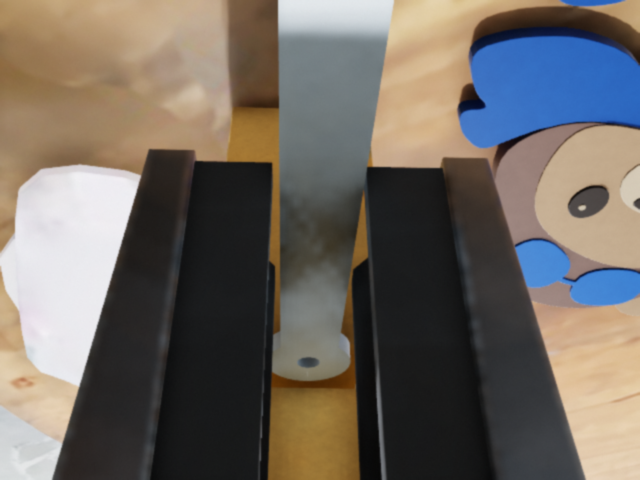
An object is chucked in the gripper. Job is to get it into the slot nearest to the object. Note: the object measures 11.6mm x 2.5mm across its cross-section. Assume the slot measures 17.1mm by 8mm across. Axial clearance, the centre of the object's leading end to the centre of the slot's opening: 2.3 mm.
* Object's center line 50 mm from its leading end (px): (326, 120)
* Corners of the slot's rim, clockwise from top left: (251, 341), (362, 344), (364, 389), (248, 386)
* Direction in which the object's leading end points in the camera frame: [-0.05, 0.60, 0.80]
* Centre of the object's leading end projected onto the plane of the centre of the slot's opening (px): (306, 381)
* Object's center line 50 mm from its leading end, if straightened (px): (328, 75)
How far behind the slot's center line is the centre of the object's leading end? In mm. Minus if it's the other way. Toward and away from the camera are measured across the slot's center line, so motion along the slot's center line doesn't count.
-2.9
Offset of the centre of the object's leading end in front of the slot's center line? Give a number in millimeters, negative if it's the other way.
2.9
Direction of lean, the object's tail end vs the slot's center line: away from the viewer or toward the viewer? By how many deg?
Toward, 7°
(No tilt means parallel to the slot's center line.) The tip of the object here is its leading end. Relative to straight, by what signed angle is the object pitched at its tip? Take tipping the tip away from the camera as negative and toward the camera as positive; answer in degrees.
-7°
